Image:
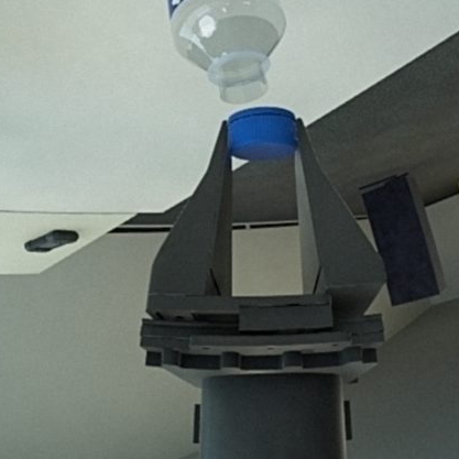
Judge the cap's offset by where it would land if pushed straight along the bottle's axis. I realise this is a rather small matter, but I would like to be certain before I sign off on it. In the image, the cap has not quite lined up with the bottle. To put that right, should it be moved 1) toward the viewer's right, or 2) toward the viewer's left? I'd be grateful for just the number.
2
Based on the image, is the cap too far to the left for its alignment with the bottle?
No
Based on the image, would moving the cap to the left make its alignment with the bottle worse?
No
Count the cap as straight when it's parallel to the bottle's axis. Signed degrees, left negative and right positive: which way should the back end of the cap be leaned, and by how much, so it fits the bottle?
+9.6°
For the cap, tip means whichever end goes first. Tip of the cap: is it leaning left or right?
Right.
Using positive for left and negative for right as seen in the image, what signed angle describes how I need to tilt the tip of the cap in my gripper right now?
9.6°
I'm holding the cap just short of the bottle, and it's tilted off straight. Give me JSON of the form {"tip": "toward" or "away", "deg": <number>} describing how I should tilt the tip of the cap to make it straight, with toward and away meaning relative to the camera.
{"tip": "away", "deg": 2.6}
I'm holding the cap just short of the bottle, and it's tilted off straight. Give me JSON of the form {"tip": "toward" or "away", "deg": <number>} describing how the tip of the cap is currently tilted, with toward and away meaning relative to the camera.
{"tip": "toward", "deg": 2.6}
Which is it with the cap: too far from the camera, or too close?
Too close to the camera, 8.8 mm.
